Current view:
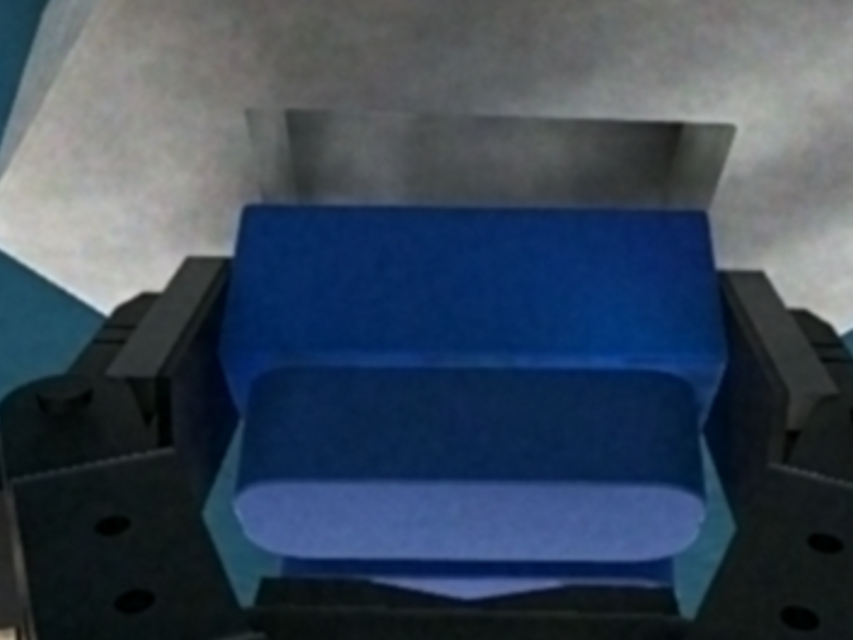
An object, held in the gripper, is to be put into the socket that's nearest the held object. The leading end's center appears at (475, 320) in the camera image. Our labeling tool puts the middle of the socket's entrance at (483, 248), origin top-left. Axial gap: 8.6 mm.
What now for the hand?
Turn the object 2° clockwise, as seen from its tail end. Move the object 6.3 mm toward the viewer. Then push it straight in.
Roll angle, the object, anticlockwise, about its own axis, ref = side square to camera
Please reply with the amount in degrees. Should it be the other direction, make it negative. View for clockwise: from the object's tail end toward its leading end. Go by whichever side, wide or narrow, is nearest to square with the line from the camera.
1
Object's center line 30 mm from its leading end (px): (471, 519)
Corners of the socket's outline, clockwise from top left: (243, 107), (739, 122), (660, 353), (289, 344)
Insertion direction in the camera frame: [0.01, -0.79, 0.61]
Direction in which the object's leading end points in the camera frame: [0.01, -0.78, 0.63]
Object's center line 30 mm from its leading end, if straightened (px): (473, 521)
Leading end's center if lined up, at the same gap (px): (482, 299)
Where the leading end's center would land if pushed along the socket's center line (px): (476, 270)
